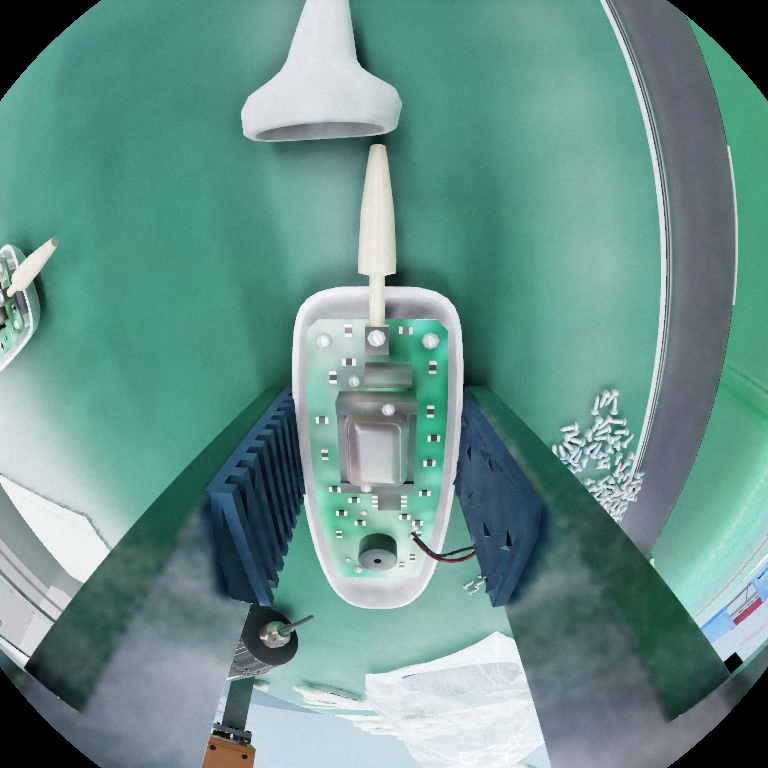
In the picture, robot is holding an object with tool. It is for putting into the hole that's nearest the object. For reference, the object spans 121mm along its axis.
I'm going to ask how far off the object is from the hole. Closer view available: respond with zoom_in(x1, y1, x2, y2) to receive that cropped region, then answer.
zoom_in(180, 30, 580, 430)
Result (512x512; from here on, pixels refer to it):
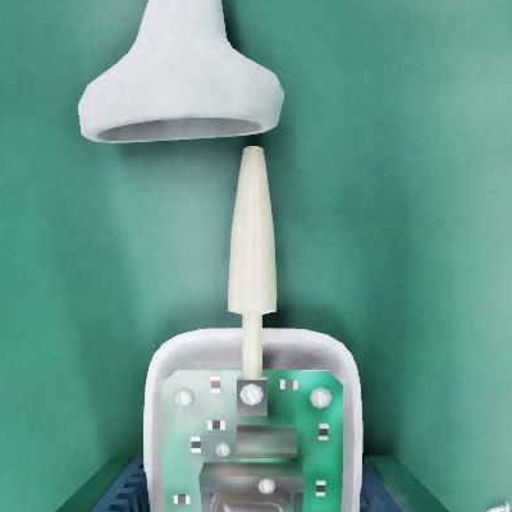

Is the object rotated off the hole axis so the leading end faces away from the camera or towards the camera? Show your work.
If it were straight, the object would be seen about 76° from end-on
It's seen about 66° from end-on
Its tail end leans 76 - 66 = 10° towards the camera, so its leading end points away from the camera
=> Away

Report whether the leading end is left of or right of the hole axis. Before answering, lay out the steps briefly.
Leading end at [253, 149], hole at [176, 128]
Gap along the axis ≈ 1.6 mm
Pushed straight in, it lands at [253, 139]
Its miss has a component of 77.1 px right
Scale that way ≈ 7.38 px/mm
Offset = 77.1 / 7.38 = 10.4 mm
=> Right

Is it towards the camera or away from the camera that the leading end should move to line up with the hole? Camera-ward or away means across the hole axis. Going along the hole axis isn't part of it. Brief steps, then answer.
Leading end at [253, 149], hole at [176, 128]
Gap along the axis ≈ 1.6 mm
Pushed straight in, it lands at [253, 139]
Its miss has a component of 10.7 px away from the camera
Scale that way ≈ 1.91 px/mm
Offset = 10.7 / 1.91 = 5.6 mm
=> Towards

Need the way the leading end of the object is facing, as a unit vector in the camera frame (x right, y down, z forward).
[0.00, -0.95, -0.30]

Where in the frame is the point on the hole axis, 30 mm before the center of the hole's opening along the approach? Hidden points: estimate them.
[176, 343]

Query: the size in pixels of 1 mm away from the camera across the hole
2.1

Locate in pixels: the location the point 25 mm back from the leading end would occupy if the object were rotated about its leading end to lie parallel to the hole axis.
[249, 312]
